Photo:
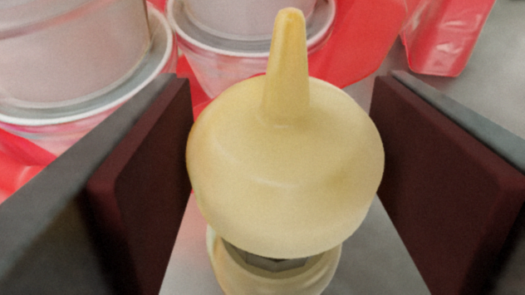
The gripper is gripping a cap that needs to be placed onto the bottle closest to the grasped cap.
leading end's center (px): x=281, y=176
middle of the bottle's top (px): x=277, y=202
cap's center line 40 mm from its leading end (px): x=290, y=17
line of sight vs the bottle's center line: 25 deg
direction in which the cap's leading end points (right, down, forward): [0.02, 0.67, 0.74]
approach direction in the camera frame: [0.00, 0.57, 0.82]
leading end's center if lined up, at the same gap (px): x=282, y=160
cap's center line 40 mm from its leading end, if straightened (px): x=298, y=37
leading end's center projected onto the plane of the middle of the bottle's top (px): x=276, y=216

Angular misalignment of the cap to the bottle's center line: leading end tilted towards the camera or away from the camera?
towards

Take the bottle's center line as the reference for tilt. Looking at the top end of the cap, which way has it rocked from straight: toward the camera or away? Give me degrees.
Away from the camera, 7°

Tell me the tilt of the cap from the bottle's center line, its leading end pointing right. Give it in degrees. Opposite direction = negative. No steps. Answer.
+2

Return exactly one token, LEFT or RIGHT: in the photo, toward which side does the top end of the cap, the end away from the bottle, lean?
LEFT

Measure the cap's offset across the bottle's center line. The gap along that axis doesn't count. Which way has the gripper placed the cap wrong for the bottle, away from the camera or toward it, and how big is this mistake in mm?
Toward the camera, 4.5 mm.

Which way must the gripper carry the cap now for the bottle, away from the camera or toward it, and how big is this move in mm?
Away from the camera, 4.5 mm.
